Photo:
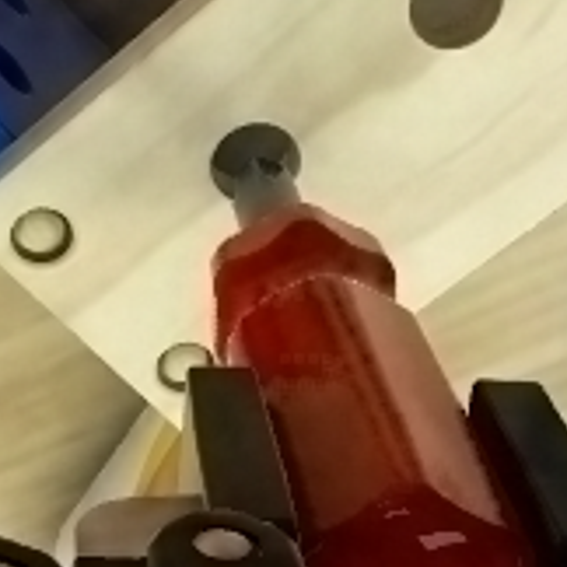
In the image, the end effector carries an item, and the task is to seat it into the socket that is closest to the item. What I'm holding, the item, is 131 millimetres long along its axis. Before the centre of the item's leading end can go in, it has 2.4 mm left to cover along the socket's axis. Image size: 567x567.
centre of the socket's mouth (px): [255, 164]
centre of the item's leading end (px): [255, 168]
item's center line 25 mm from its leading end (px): [272, 220]
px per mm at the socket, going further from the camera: 5.3
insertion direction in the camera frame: [-0.07, -0.52, 0.85]
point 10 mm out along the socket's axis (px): [265, 192]
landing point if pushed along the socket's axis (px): [252, 162]
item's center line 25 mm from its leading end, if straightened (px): [280, 243]
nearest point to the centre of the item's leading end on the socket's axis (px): [258, 170]

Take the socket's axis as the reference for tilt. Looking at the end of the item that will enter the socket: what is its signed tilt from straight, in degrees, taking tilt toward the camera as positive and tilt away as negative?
-9°

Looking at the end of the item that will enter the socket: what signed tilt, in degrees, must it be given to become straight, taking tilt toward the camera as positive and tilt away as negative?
9°

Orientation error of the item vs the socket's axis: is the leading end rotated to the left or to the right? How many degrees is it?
0°

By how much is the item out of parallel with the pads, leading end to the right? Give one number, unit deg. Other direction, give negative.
-1

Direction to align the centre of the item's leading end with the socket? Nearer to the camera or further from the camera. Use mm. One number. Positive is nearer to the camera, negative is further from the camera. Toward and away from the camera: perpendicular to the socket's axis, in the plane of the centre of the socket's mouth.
-0.5
